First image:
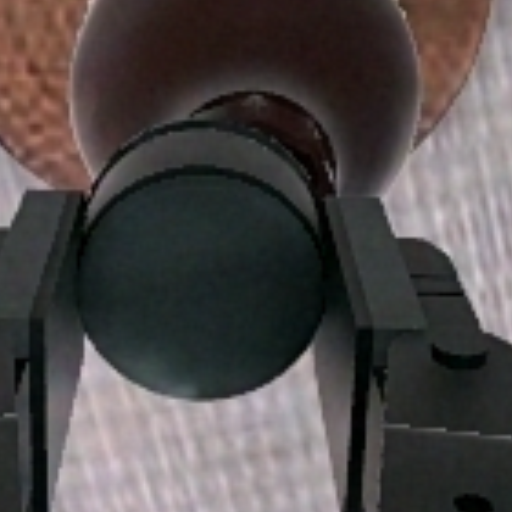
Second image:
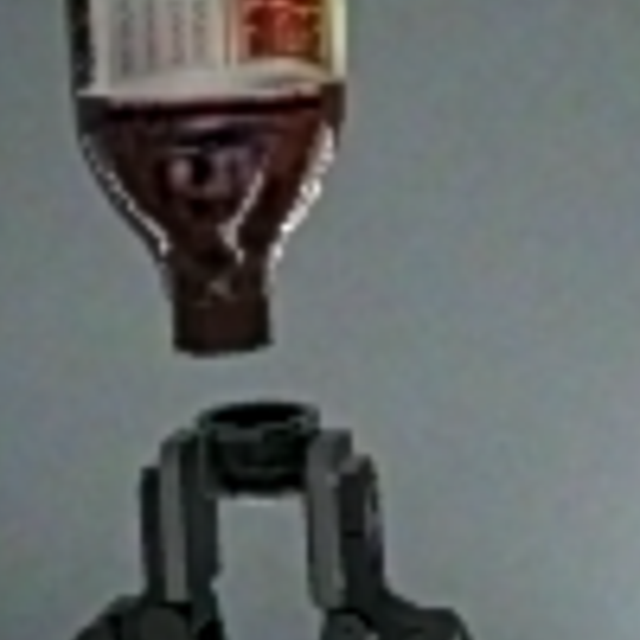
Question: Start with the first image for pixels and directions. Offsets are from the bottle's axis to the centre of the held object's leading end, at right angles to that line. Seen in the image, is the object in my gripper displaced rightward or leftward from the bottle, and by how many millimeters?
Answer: Leftward, 6.5 mm
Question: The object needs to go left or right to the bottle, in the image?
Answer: Right
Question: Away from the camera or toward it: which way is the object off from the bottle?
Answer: toward
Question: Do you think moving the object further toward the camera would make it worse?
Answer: Yes
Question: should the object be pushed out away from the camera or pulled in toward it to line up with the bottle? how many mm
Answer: pushed out away from the camera, 2.6 mm
